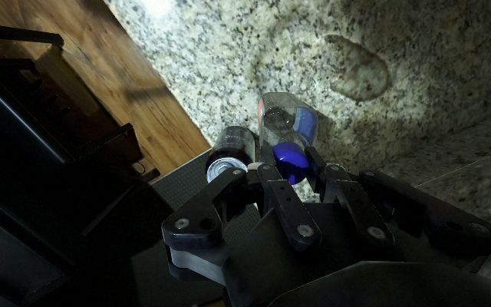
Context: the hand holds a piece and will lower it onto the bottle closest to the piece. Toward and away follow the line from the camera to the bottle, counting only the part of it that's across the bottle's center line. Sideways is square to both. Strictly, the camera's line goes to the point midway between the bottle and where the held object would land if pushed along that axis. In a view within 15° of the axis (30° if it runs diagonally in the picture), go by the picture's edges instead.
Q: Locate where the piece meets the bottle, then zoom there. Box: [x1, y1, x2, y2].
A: [230, 100, 330, 200]
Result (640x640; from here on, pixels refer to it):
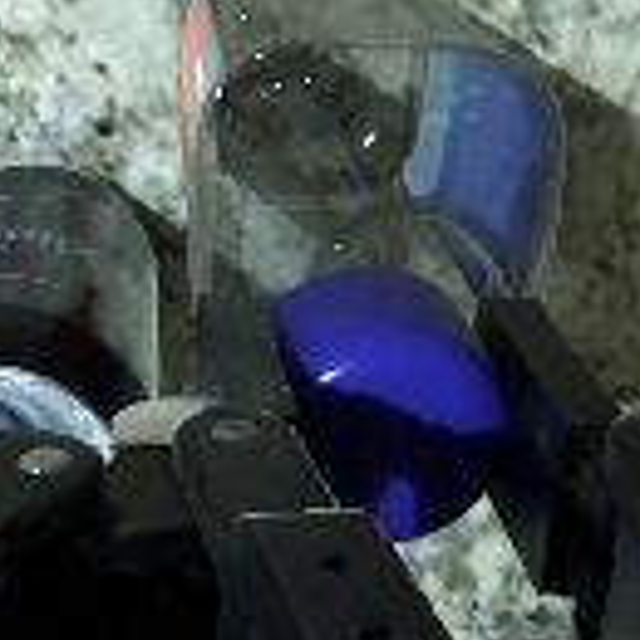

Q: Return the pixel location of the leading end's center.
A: (356, 372)

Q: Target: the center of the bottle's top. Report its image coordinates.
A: (427, 334)

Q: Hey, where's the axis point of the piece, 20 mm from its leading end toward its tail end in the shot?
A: (388, 457)

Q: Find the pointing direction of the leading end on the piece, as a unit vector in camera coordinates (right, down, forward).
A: [-0.02, -0.48, 0.88]

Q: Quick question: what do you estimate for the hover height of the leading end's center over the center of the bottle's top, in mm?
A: 13 mm

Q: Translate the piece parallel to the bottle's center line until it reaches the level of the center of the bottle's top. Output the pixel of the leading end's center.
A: (342, 332)

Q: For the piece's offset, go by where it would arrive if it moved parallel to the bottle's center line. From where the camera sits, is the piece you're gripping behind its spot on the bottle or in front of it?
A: In front

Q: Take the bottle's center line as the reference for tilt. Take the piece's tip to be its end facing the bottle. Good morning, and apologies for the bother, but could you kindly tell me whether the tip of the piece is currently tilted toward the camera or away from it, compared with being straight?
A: Toward
